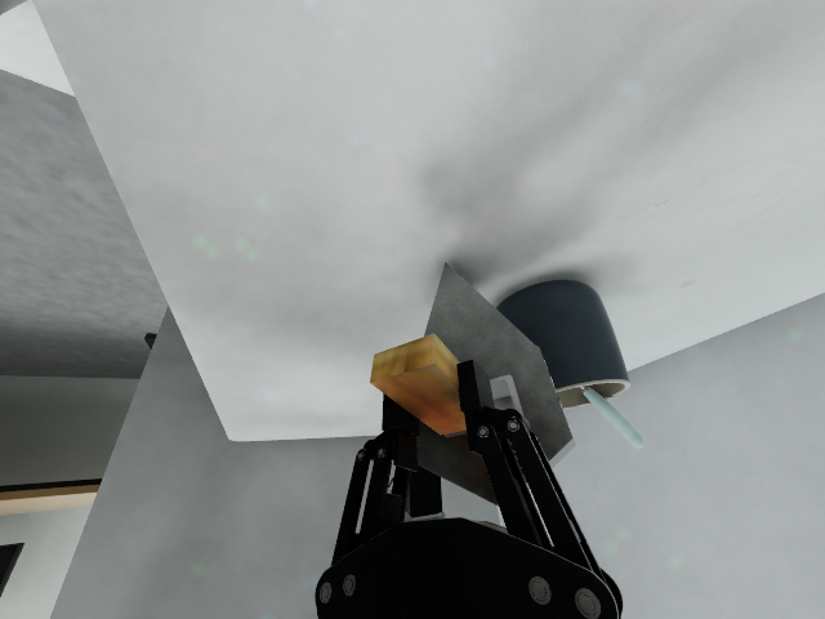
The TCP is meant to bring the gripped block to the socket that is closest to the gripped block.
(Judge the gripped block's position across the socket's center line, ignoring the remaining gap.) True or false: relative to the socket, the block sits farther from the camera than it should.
True
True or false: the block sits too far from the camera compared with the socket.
True
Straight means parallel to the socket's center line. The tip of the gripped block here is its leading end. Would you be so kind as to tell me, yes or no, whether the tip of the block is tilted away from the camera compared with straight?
No
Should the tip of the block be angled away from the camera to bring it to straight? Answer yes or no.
yes
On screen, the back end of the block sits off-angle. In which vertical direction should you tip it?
Down
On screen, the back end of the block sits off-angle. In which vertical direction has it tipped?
Up
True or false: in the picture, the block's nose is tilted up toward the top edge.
False
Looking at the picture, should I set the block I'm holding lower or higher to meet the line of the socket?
higher
